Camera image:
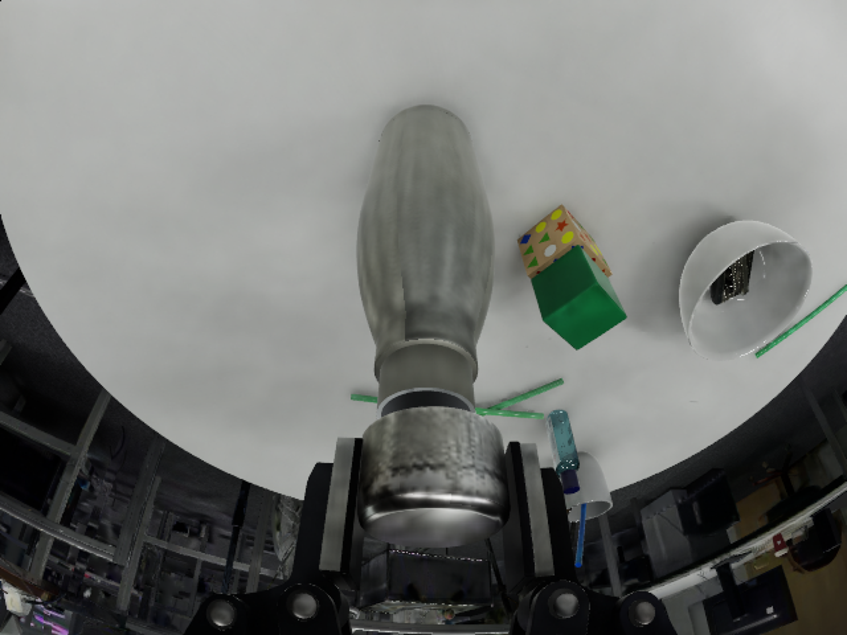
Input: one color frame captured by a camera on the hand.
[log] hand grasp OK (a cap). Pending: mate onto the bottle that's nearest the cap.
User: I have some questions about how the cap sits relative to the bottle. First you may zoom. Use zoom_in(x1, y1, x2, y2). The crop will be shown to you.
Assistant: zoom_in(270, 280, 570, 580)
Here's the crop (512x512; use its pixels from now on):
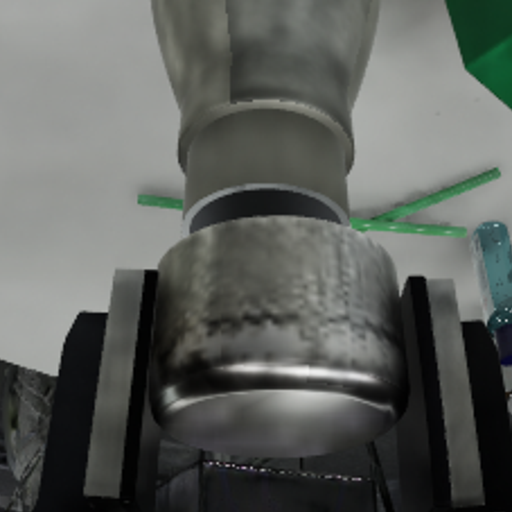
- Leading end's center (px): (276, 277)
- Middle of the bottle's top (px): (266, 235)
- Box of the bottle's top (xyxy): [182, 183, 350, 277]
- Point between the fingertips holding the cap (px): (276, 297)
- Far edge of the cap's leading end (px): (276, 329)
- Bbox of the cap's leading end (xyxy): [157, 208, 395, 329]
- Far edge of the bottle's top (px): (267, 277)
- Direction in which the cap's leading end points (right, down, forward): [0.00, -0.68, 0.73]
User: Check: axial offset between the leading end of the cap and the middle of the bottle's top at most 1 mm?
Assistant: No
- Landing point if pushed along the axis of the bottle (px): (275, 201)
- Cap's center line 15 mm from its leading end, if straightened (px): (277, 360)
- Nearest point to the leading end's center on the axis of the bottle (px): (266, 307)
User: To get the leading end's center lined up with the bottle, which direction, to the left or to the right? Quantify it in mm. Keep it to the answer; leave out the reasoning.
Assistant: 1.7 mm left
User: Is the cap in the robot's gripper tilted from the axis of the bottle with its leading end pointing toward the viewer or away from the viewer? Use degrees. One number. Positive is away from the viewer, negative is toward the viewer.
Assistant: 0
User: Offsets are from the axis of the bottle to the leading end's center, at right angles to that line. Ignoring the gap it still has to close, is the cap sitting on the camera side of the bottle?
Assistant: Yes
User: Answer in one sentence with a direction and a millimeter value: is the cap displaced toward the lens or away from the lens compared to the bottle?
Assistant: It is displaced 10.8 mm toward the lens.
